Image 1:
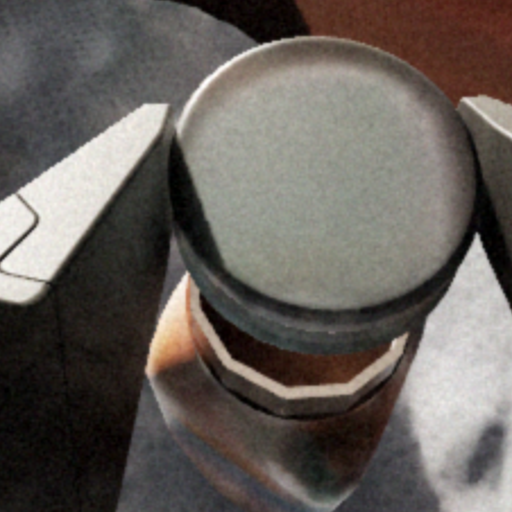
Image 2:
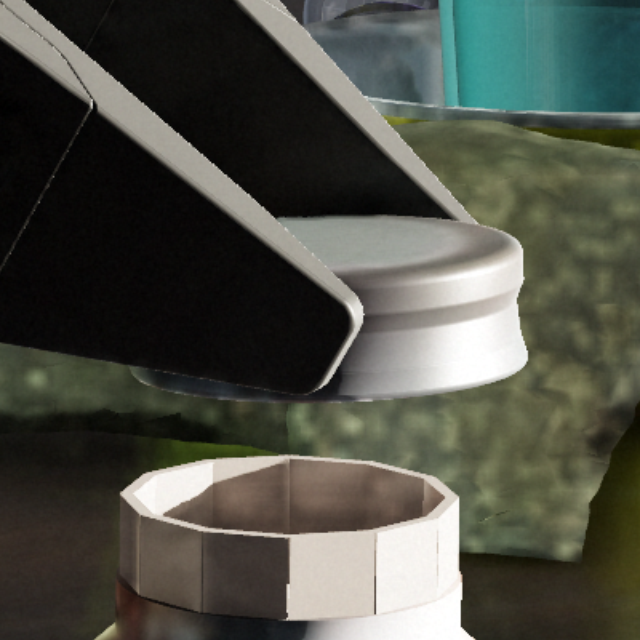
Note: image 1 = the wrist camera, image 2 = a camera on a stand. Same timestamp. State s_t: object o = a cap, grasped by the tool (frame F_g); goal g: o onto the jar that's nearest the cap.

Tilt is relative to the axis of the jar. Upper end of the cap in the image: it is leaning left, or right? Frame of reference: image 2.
left
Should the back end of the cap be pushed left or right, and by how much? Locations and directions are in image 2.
Right, 2°
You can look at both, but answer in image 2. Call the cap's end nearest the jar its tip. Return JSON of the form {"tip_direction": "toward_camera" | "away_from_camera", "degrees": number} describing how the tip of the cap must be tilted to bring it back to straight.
{"tip_direction": "away_from_camera", "degrees": 2}
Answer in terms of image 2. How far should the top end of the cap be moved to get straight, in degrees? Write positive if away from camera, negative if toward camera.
-2°
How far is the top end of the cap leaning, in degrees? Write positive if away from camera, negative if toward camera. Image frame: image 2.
+2°
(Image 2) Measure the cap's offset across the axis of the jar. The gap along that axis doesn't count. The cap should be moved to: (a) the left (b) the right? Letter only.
a
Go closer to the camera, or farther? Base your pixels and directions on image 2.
Farther.
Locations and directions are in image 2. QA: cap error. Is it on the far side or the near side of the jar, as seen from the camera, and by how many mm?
Near side, 2.5 mm
